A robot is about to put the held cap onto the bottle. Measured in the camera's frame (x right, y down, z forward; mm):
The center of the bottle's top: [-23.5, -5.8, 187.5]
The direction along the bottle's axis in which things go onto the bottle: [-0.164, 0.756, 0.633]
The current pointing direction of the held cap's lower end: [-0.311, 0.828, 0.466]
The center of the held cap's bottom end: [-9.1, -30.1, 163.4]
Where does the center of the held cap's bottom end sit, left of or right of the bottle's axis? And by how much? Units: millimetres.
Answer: 8.6 mm right

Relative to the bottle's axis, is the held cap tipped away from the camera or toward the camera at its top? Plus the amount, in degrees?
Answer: 10° away

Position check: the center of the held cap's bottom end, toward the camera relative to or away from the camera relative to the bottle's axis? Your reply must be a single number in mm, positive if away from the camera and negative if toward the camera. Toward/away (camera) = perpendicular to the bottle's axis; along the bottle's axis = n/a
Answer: -2.8

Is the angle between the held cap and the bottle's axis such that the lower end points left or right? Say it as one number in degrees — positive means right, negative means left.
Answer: -9
